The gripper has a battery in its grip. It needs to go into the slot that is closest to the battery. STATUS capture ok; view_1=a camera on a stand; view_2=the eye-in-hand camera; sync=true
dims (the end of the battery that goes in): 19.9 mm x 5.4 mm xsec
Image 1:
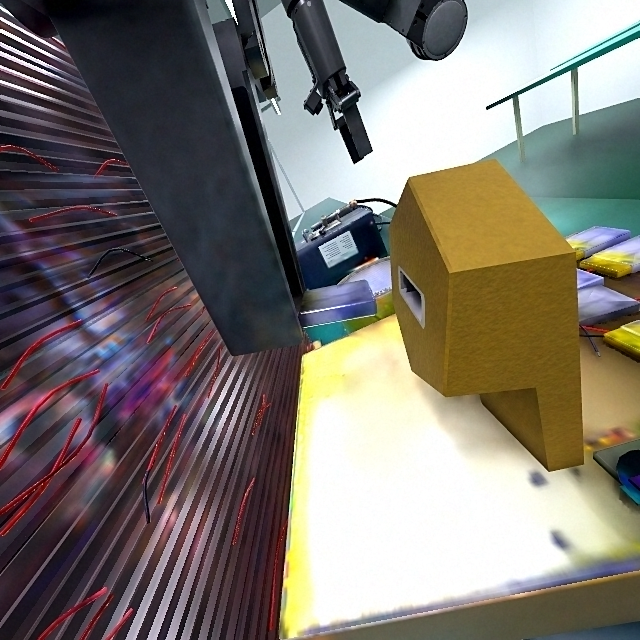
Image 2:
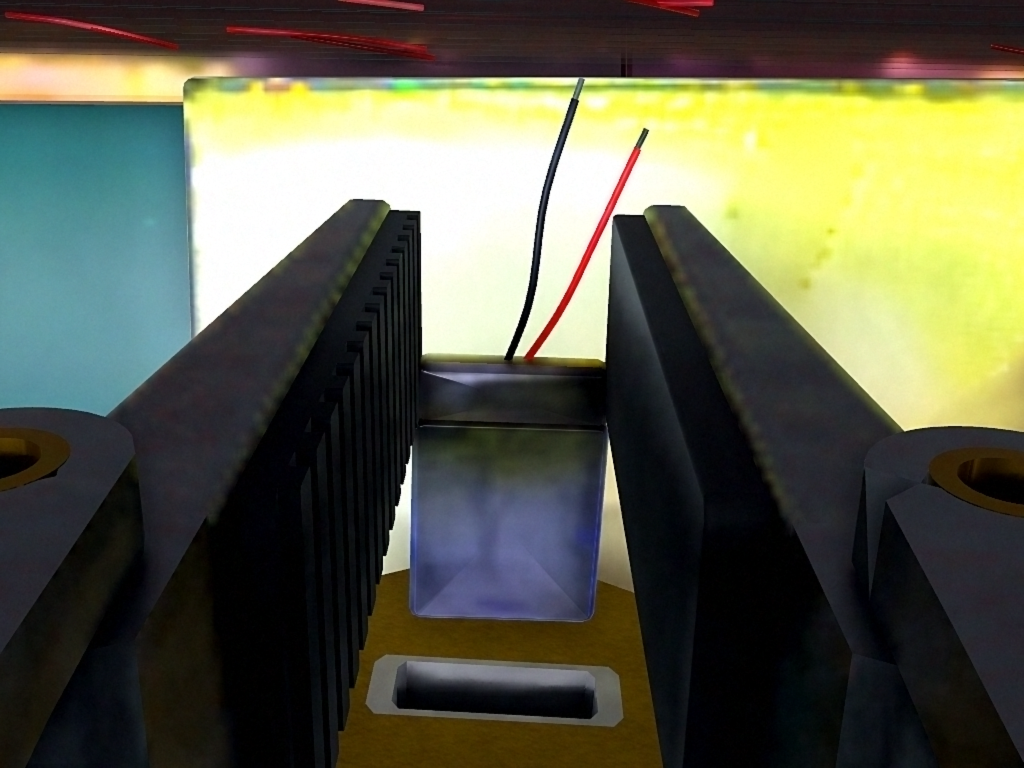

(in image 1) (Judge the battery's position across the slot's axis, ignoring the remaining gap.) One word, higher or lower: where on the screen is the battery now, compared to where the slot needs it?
higher
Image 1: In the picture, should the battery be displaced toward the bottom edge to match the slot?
Yes
